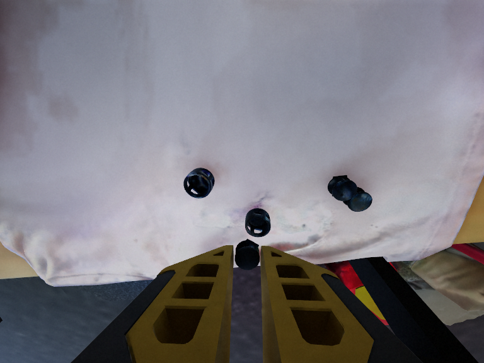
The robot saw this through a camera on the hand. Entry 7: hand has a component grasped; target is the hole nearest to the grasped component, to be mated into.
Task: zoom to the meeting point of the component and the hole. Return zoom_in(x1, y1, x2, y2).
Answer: zoom_in(190, 190, 290, 290)
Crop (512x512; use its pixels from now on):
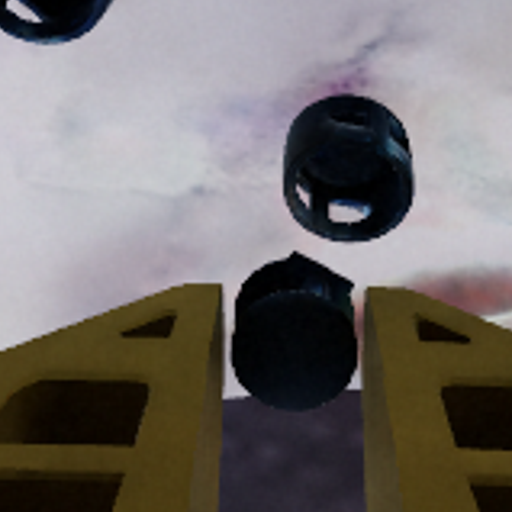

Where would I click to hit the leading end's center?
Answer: (293, 311)

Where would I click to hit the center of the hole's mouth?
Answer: (348, 193)

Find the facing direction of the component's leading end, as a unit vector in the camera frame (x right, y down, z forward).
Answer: [0.03, -0.18, 0.98]

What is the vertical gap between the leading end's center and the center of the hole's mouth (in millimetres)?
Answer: 14.0

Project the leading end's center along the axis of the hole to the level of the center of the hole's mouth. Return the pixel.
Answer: (297, 224)

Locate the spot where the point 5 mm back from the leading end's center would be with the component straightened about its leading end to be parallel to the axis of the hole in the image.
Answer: (292, 349)

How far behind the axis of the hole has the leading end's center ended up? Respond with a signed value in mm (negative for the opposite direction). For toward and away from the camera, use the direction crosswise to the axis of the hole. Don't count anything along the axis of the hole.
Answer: 4.9

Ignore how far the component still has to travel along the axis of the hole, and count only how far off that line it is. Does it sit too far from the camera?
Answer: Yes.

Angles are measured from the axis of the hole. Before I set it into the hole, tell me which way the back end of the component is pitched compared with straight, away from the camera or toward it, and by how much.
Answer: Toward the camera by 12.8°

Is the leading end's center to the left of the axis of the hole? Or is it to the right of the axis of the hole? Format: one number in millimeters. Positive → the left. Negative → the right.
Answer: 6.2

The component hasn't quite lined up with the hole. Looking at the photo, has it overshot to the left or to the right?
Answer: It has overshot to the left.
